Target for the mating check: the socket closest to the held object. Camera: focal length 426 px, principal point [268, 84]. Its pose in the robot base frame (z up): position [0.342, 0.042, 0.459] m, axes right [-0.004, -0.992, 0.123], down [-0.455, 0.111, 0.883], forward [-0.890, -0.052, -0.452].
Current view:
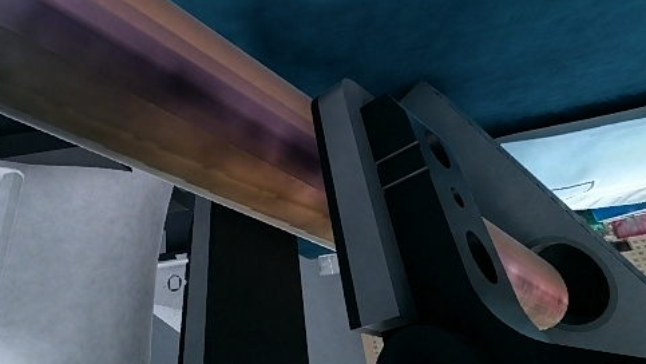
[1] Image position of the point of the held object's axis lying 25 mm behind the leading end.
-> [500, 275]

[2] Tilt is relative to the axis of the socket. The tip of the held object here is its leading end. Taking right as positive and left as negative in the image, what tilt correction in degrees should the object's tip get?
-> -5°

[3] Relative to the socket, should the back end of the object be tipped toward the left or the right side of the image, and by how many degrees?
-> Toward the right side, 5 degrees

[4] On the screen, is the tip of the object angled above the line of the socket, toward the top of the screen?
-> No

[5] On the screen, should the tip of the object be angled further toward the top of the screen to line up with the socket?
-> Yes

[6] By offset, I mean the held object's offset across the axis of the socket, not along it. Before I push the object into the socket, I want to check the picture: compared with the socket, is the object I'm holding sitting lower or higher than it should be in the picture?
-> lower

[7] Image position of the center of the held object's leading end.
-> [529, 291]

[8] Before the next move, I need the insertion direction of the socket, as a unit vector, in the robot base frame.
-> [-0.75, -0.66, 0.00]

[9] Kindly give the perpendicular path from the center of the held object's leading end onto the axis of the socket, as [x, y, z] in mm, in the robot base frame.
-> [6.2, -7.2, -1.5]

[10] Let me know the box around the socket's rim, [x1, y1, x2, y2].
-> [519, 242, 609, 324]

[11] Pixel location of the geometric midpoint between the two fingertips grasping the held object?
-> [302, 175]

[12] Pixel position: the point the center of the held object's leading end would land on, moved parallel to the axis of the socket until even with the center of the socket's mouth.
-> [533, 290]

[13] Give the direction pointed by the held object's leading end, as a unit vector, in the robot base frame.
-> [-0.70, -0.67, 0.25]
